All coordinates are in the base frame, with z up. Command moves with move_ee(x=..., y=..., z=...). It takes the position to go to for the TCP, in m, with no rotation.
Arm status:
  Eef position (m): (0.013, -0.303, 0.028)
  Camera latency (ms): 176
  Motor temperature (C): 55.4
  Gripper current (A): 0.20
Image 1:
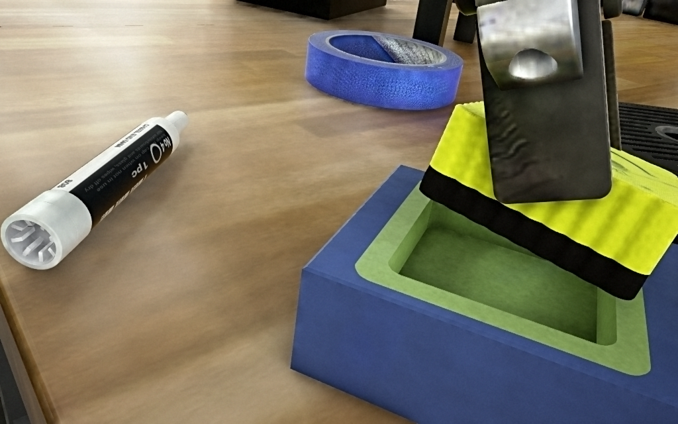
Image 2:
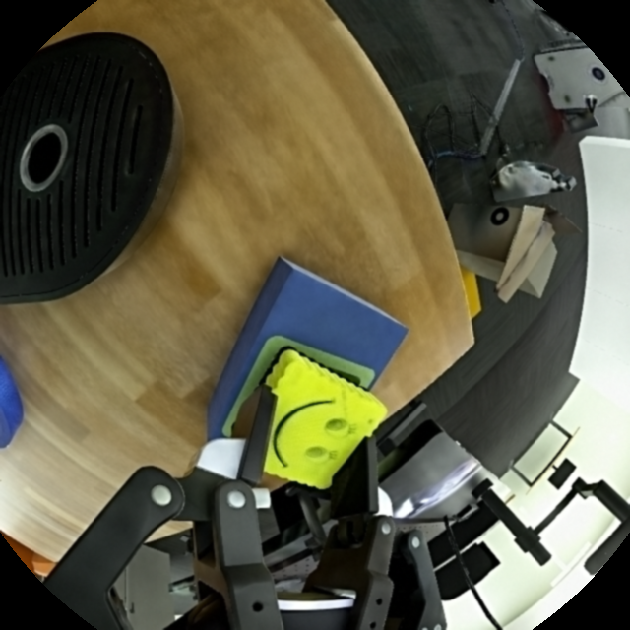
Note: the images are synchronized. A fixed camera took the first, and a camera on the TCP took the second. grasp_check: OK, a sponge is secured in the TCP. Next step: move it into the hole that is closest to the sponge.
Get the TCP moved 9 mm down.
move_ee(x=0.013, y=-0.303, z=0.019)
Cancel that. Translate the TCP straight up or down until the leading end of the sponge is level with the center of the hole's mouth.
move_ee(x=0.013, y=-0.303, z=0.019)
